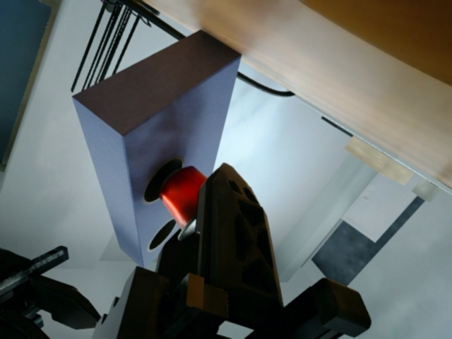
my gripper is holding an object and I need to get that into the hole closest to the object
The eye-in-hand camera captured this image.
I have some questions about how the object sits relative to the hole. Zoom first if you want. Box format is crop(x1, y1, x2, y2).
crop(110, 130, 210, 230)
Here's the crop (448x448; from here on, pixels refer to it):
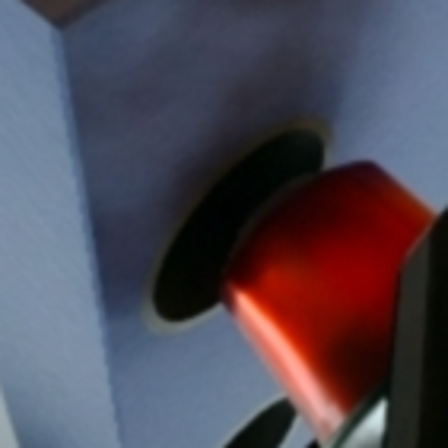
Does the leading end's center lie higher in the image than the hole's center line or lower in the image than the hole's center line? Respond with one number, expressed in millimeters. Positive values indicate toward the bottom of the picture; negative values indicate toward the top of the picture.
-3.9
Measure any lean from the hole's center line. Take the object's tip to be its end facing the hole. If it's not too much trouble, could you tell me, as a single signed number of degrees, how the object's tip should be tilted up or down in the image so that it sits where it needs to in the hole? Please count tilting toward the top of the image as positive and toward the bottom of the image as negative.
-8°
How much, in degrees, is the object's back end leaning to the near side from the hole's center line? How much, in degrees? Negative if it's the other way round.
-3
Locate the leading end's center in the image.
(276, 209)
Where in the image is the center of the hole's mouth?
(242, 226)
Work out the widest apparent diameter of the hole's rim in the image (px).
242 px
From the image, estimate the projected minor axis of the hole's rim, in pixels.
89 px
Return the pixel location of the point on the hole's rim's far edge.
(275, 250)
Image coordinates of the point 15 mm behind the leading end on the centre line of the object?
(364, 301)
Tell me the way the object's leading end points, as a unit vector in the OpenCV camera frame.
[-0.69, -0.69, 0.20]
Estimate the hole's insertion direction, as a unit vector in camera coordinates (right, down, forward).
[-0.78, -0.58, 0.23]
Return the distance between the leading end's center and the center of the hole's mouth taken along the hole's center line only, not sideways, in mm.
1.8 mm
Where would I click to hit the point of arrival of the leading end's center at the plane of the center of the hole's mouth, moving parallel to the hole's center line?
(265, 200)
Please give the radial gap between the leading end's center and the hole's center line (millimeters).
3.9 mm
